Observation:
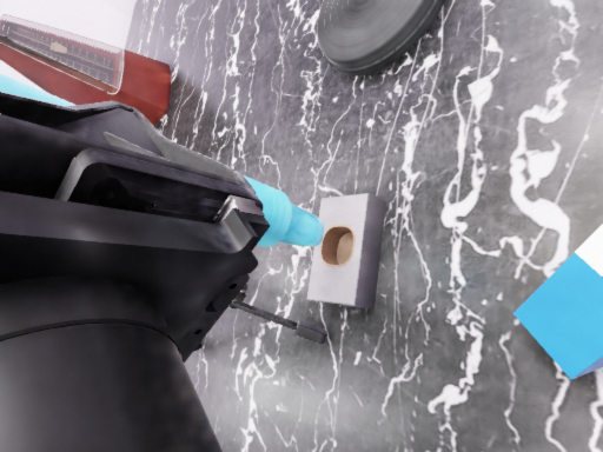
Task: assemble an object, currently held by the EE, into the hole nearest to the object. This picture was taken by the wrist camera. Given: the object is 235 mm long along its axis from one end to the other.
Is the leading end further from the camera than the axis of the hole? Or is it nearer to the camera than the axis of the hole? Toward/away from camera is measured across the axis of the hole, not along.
nearer
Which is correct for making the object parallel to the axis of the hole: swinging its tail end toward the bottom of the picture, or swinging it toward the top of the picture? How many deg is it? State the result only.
0°
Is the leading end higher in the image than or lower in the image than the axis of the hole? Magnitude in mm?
higher, 2.8 mm
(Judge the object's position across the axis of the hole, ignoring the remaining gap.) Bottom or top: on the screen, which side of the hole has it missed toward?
top
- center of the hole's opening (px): [337, 245]
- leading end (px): [315, 233]
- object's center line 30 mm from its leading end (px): [279, 221]
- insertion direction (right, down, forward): [0.69, 0.24, 0.68]
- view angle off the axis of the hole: 42°
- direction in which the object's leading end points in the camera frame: [0.69, 0.24, 0.69]
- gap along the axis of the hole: 26.6 mm
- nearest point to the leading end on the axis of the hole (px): [309, 236]
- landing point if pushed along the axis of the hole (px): [343, 242]
